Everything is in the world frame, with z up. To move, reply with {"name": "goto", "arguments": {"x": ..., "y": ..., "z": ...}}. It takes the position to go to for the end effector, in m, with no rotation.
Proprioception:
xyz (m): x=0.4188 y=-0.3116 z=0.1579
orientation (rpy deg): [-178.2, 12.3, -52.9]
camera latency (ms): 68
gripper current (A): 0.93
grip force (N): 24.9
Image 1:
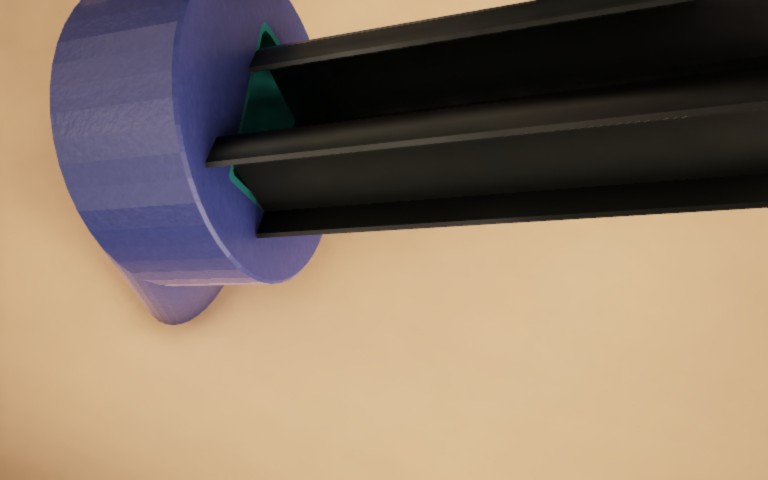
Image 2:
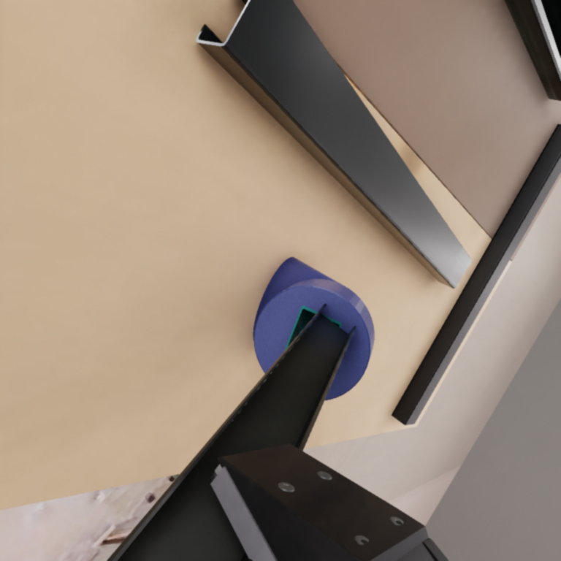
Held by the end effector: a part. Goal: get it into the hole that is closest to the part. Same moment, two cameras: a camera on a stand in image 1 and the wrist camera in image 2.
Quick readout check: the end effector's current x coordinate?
0.4188
